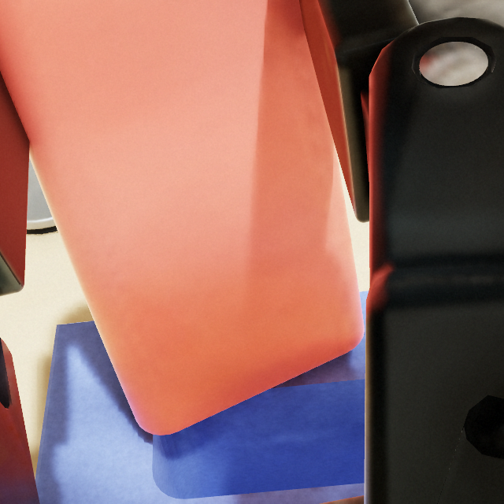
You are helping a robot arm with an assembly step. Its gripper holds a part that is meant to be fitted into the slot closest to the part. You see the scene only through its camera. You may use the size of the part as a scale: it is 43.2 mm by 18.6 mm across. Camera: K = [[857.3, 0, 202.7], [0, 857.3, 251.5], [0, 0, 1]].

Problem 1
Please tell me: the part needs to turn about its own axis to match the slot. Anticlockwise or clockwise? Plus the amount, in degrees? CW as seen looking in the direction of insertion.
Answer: clockwise, 21 degrees
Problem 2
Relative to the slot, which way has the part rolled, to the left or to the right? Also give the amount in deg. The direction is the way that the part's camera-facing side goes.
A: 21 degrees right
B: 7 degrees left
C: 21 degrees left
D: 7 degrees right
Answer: A
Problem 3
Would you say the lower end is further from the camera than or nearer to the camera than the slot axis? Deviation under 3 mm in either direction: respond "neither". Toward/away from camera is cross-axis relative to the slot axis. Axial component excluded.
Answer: further
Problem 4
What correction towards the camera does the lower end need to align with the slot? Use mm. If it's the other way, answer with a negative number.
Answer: 13
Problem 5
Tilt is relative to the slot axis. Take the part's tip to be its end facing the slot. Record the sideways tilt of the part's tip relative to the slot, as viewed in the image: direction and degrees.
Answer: Right, 4°
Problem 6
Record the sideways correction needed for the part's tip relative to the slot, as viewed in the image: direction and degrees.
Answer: Left, 4°
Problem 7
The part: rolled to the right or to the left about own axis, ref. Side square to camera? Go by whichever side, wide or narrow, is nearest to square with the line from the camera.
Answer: right
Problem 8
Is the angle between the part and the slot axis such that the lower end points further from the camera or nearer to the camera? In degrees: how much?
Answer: further, 1 degree
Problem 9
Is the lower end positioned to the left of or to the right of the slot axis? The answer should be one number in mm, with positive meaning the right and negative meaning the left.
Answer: -5
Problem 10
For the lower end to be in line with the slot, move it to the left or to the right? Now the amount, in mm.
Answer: right, 5 mm
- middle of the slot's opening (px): (282, 436)
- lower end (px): (242, 355)
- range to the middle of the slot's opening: 15.2 cm
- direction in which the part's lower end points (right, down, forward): [0.21, 0.69, 0.70]
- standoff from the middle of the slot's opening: 8 mm
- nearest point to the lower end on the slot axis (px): (278, 409)
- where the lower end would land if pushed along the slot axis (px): (247, 381)
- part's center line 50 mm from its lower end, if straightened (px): (202, 126)
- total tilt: 4 degrees
